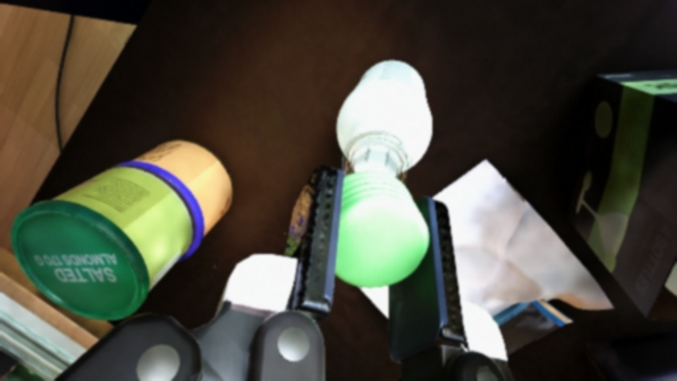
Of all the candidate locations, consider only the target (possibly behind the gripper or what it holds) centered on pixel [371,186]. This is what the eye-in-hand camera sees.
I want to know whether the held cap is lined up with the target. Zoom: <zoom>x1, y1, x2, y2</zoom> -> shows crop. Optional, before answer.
<zoom>260, 70, 460, 270</zoom>
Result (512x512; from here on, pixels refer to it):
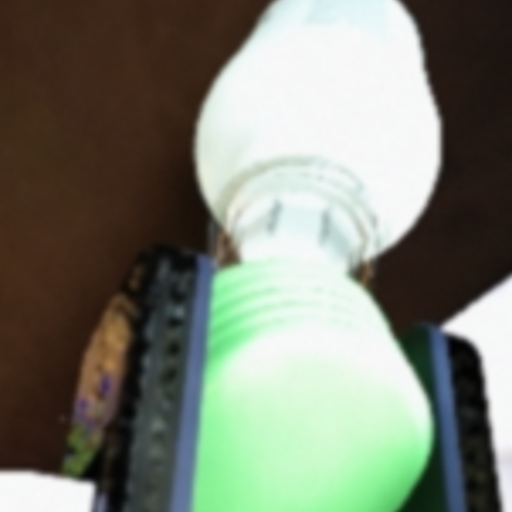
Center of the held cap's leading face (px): (270, 361)
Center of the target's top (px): (285, 298)
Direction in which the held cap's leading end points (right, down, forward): [-0.09, -0.45, 0.89]
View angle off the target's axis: 26°
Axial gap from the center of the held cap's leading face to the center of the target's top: 26.7 mm
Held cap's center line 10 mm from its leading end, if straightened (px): (259, 410)
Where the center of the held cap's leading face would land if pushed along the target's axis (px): (290, 263)
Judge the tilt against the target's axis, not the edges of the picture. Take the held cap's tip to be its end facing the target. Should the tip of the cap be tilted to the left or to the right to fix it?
The tip should be tilted to the right.
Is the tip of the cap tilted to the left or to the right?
The tip is tilted to the left.
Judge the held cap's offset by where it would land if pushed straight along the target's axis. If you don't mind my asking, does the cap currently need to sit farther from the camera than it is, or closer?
farther
